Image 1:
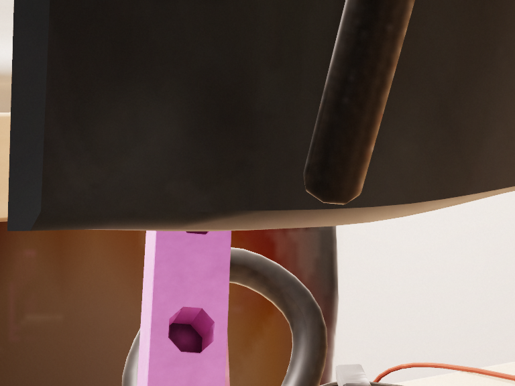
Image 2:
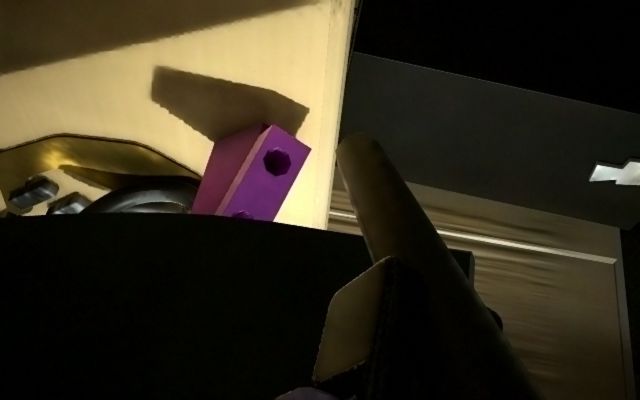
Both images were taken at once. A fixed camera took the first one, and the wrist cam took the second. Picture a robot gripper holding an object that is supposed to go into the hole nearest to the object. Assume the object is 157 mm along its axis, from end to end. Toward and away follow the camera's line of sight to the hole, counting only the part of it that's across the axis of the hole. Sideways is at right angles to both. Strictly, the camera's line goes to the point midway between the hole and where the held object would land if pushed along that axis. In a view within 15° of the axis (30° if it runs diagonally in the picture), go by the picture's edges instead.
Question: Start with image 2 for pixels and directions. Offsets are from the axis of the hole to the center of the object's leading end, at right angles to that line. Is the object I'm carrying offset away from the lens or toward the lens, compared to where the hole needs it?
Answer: It's offset toward the lens.
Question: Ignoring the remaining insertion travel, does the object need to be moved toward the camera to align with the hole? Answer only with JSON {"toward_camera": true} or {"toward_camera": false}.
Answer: {"toward_camera": false}
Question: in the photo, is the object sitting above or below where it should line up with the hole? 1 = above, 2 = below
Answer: 1
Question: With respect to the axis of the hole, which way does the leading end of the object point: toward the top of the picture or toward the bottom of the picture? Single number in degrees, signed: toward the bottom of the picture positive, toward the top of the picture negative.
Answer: -19
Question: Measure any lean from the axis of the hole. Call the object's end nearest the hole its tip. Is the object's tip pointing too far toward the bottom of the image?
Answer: No
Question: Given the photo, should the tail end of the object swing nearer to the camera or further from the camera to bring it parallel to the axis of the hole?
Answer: Further
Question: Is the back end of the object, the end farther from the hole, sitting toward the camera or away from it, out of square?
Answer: Toward the camera
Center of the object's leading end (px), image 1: (330, 188)
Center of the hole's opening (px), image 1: (191, 329)
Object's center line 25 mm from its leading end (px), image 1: (352, 106)
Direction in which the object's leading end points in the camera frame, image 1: [-0.17, 0.77, 0.61]
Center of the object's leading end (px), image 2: (357, 153)
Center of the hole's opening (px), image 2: (242, 225)
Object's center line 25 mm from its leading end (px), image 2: (369, 177)
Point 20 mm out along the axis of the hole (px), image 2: (251, 221)
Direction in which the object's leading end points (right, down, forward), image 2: [-0.08, -0.34, 0.94]
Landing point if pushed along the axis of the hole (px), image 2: (230, 218)
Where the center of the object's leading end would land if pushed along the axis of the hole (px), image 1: (214, 331)
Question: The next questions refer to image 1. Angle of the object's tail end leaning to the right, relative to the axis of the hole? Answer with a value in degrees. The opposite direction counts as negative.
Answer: 0
